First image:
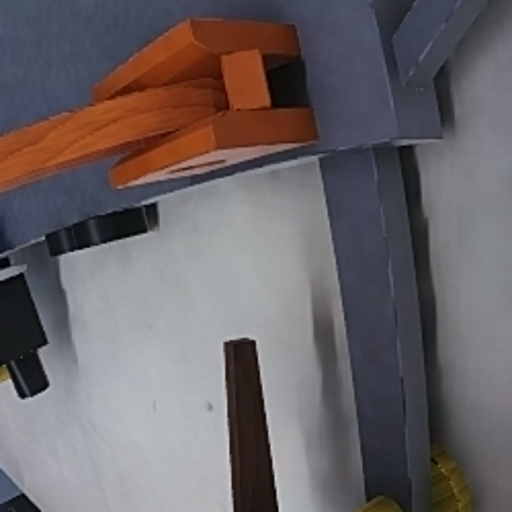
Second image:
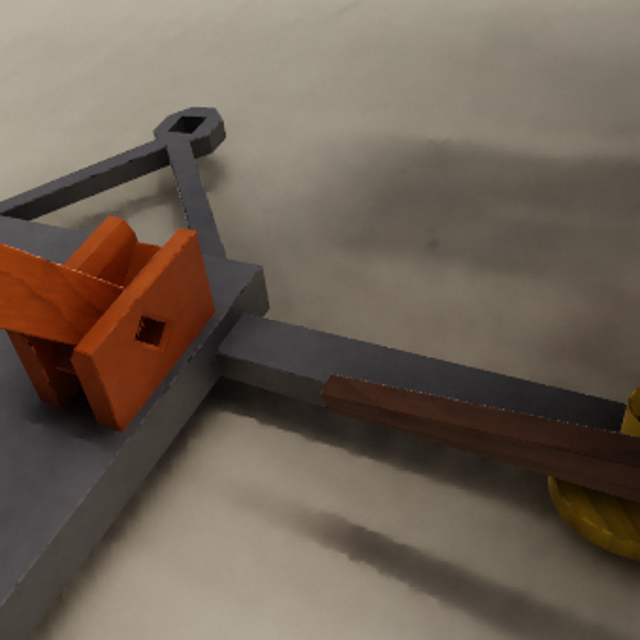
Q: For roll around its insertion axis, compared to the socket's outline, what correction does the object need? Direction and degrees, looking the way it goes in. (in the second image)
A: Counterclockwise 26°
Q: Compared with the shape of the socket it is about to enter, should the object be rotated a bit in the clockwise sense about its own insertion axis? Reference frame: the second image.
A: No
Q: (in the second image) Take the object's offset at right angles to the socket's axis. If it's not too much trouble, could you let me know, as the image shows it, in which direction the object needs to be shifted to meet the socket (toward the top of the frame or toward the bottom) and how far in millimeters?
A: Toward the top of the frame, 1.6 mm
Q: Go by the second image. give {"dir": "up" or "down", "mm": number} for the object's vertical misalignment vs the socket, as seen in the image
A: {"dir": "down", "mm": 1.6}
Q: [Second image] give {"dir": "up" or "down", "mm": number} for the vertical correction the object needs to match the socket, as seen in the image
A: {"dir": "up", "mm": 1.6}
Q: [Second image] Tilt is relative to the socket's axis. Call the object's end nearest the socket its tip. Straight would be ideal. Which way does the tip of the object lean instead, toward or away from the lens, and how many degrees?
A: Away from the lens, 7°
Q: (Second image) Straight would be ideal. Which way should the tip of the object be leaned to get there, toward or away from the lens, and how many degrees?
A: Toward the lens, 7°
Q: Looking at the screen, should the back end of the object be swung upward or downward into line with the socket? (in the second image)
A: downward
